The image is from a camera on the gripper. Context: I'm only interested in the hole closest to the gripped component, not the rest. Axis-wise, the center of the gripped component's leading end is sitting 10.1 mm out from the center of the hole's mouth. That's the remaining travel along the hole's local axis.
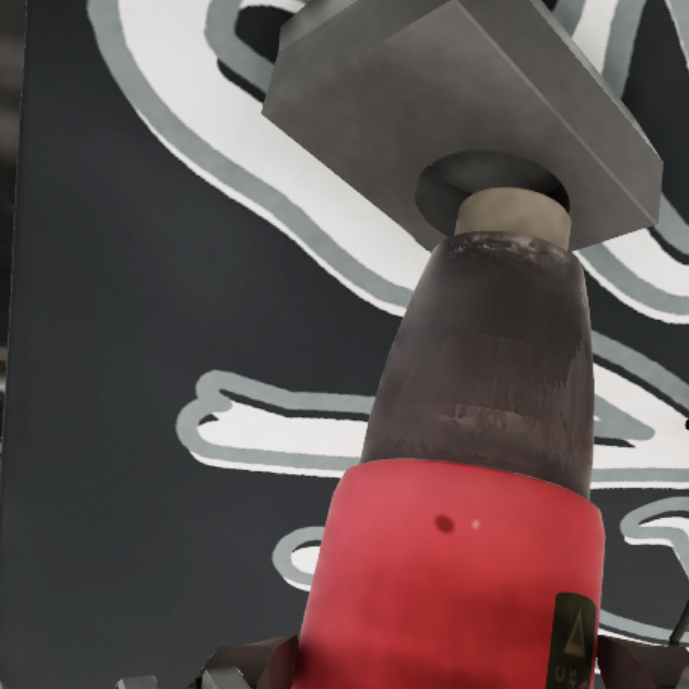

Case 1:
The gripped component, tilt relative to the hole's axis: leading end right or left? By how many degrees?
0°
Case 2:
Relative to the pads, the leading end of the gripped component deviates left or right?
right
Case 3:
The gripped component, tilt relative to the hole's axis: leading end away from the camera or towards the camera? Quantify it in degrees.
towards, 7°
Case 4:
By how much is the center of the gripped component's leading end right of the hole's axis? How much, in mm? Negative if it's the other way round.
+7.4
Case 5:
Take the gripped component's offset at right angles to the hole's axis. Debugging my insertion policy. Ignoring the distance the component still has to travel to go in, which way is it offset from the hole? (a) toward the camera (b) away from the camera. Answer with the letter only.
a
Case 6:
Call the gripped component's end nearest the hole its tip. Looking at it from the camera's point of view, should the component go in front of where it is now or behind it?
behind
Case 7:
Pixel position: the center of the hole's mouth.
(491, 203)
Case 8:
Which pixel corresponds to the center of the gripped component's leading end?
(514, 216)
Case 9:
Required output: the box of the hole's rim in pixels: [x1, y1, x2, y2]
[413, 149, 569, 249]
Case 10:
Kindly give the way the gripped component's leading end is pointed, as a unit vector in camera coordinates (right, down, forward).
[0.17, -0.96, 0.24]
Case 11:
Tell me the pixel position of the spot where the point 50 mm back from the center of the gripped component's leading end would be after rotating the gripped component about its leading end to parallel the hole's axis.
(491, 372)
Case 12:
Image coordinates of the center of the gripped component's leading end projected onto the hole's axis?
(486, 231)
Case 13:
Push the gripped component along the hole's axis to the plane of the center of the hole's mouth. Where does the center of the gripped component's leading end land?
(519, 187)
